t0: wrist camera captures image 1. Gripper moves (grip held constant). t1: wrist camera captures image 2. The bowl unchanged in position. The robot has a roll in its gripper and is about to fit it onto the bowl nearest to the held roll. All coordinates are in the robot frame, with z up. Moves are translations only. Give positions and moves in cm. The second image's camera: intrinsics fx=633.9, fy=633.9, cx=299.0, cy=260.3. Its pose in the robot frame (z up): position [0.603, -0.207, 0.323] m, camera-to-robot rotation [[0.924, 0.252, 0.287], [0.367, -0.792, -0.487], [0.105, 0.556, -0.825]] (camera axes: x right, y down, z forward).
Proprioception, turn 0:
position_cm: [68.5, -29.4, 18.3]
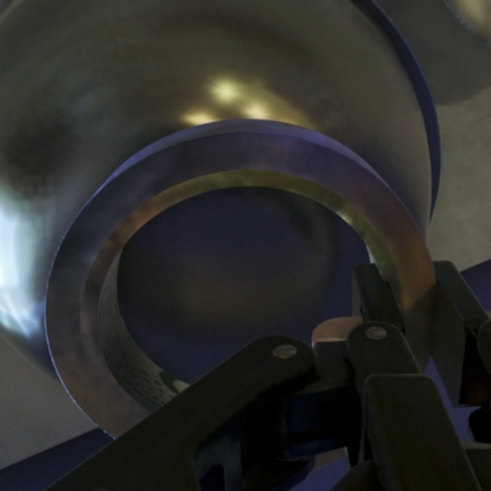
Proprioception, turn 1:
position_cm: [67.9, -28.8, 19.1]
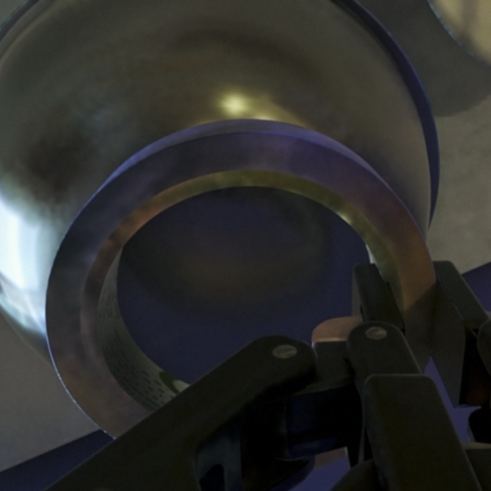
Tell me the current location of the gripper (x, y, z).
[67.9, -28.8, 19.1]

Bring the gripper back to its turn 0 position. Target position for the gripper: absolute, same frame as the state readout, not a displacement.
[68.5, -29.4, 18.3]
